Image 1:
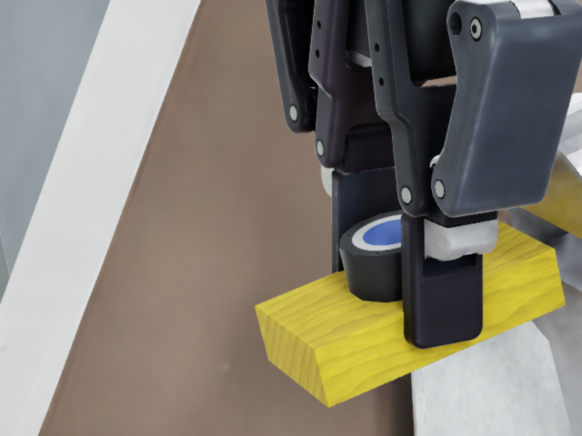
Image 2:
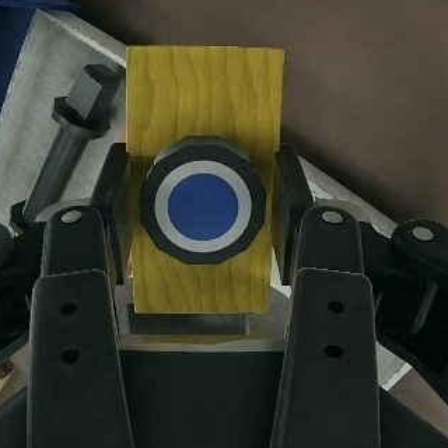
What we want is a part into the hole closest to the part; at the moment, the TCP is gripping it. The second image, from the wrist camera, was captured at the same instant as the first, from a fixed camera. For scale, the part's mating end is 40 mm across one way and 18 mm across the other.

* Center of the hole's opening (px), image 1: (550, 248)
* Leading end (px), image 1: (523, 257)
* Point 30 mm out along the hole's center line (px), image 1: (462, 289)
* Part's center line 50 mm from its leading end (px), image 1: (372, 321)
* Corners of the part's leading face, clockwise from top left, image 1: (483, 211), (555, 248), (566, 305), (494, 265)
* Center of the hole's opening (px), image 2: (183, 318)
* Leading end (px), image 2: (201, 299)
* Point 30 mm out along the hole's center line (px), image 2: (180, 230)
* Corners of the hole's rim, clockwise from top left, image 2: (126, 303), (246, 304), (250, 334), (115, 333)
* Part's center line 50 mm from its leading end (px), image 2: (202, 140)
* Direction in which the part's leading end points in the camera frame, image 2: [-0.03, 0.95, 0.32]
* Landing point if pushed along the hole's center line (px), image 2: (201, 315)
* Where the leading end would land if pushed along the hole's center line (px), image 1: (541, 249)

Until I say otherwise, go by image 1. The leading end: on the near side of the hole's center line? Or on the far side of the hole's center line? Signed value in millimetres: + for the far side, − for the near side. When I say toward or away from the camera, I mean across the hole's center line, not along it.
5.9

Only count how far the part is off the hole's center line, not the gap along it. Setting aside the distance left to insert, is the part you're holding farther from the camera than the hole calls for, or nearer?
Farther

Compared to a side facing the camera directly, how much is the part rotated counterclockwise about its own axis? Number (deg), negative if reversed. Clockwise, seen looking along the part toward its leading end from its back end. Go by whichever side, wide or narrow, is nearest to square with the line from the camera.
-26.9

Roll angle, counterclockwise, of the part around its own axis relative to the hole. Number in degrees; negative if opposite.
2.6

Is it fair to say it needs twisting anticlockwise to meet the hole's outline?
No

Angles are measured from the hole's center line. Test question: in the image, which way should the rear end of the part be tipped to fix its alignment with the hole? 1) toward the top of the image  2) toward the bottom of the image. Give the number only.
2

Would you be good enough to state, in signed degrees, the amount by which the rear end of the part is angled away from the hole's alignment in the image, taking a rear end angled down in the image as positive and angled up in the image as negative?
-1.8°
